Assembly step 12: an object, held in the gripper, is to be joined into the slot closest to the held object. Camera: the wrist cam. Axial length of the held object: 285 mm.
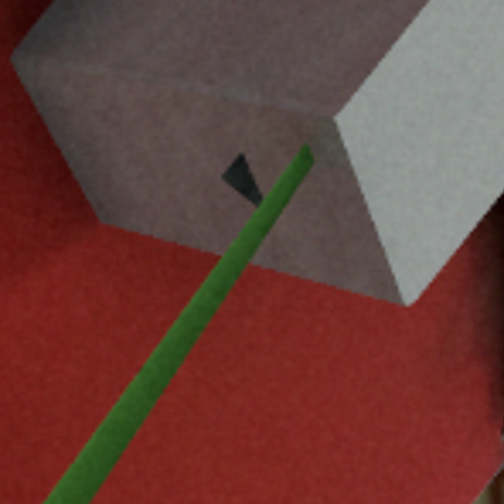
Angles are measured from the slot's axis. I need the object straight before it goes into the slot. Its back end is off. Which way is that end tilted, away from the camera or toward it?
Toward the camera.

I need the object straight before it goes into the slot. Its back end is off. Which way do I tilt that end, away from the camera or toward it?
Away from the camera.

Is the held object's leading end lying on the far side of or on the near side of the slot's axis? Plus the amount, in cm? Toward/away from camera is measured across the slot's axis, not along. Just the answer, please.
Near side, 0.91 cm

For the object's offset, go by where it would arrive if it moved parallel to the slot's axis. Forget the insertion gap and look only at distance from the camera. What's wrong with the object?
Too close to the camera.

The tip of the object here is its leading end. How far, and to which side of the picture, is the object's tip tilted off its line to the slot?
3° to the left
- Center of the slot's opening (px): [238, 181]
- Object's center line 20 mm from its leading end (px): [125, 411]
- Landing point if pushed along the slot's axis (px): [312, 145]
